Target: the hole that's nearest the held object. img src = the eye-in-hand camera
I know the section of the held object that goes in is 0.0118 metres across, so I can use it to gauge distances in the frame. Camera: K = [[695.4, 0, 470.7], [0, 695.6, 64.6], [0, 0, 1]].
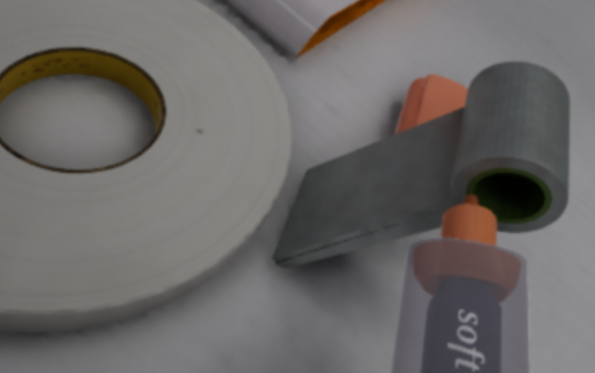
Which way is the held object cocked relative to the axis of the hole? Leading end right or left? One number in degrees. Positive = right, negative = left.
-4

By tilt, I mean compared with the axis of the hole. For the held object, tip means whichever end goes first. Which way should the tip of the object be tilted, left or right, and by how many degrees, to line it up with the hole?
Right, 4 degrees
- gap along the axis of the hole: 0.7 mm
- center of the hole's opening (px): (508, 196)
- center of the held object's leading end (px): (471, 195)
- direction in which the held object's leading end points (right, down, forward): [0.04, -0.65, 0.76]
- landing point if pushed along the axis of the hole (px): (471, 193)

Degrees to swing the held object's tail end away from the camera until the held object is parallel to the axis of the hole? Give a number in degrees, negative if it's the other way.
-1

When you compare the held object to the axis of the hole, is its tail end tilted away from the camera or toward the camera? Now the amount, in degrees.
1 degree away
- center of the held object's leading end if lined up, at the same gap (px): (508, 199)
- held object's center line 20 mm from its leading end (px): (466, 275)
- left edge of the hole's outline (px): (472, 192)

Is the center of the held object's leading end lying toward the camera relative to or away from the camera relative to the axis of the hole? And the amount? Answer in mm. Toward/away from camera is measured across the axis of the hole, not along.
0.6 mm away

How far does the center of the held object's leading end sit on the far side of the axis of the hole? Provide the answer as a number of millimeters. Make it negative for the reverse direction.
+0.6
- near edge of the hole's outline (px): (512, 172)
